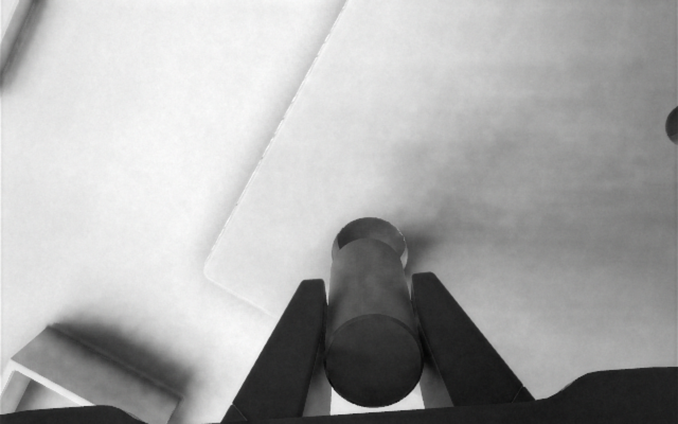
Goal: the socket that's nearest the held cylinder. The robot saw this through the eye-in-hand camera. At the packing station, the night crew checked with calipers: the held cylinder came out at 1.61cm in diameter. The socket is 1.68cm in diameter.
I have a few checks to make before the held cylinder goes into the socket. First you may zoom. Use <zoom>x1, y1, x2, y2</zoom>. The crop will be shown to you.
<zoom>300, 150, 540, 390</zoom>
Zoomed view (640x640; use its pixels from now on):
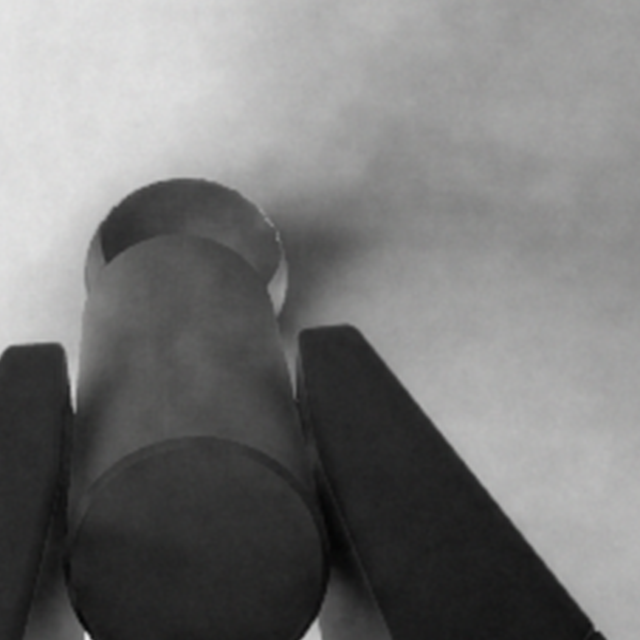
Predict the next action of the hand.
Tilt the held cylinder's rear end 3.6° left, pivoting on its leading end. Move the held cylinder 3.3 mm towards the camera. Then slide it straight in.
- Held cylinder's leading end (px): [178, 327]
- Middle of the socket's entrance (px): [185, 276]
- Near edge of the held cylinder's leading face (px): [191, 233]
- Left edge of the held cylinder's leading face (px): [82, 315]
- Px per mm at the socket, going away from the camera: 11.4
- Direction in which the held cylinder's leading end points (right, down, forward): [0.01, -0.22, 0.98]
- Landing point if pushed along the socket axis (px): [180, 313]
